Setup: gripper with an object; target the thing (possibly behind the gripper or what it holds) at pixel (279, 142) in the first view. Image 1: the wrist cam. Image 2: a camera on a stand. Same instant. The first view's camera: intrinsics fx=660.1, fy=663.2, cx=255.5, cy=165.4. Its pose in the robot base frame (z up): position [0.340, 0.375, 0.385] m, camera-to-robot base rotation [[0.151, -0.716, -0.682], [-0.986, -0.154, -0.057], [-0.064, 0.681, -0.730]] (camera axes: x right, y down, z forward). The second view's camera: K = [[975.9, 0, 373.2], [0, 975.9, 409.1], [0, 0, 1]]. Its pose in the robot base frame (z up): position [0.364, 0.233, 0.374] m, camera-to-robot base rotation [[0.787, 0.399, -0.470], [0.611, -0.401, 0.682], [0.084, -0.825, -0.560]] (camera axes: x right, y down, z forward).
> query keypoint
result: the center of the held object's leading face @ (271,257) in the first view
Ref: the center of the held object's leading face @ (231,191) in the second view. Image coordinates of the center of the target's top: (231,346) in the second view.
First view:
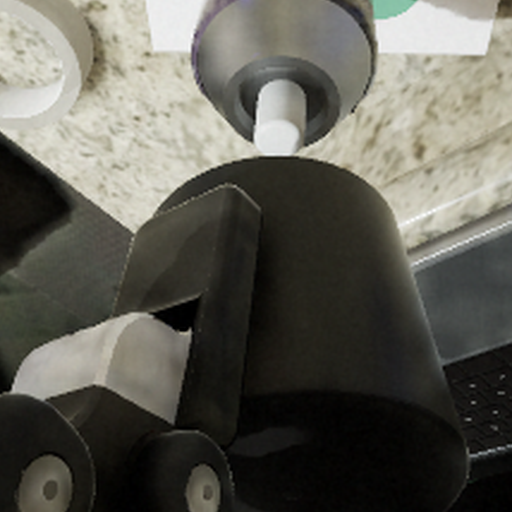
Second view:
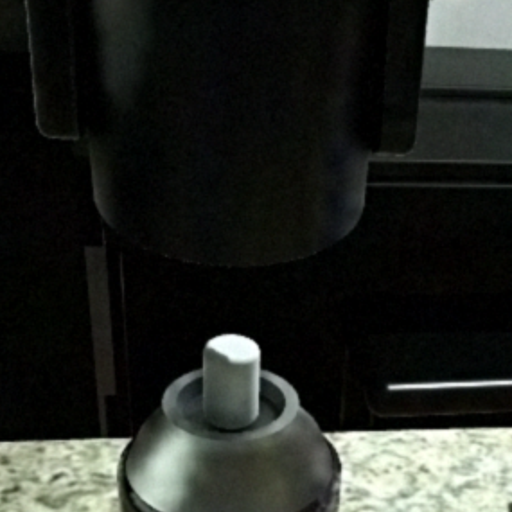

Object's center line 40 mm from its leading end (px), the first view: (289,449)
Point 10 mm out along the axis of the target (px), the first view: (277,171)
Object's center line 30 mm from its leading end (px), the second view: (231,37)
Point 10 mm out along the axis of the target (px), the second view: (231,304)
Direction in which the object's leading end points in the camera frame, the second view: [-0.10, 0.74, 0.67]
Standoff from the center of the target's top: 34.5 mm
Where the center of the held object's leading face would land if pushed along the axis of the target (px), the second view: (231,345)
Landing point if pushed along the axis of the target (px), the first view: (278,143)
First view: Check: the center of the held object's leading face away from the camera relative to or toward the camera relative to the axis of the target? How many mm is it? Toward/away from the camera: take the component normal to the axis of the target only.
Away, 0.3 mm
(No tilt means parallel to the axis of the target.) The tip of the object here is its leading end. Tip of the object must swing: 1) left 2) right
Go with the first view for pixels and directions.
2
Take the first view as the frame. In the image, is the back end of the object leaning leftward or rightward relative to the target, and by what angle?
Rightward, 6°
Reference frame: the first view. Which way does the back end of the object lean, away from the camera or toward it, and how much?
Toward the camera, 5 degrees.
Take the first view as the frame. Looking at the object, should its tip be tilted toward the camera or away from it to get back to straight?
toward
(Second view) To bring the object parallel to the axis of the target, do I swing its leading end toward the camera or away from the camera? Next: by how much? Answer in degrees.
Toward, 8°
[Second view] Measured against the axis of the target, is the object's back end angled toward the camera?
Yes
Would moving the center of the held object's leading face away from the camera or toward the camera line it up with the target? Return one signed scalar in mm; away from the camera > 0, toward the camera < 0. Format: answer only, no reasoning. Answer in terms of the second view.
-0.4
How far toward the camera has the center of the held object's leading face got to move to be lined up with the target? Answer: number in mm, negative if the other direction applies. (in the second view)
0.4
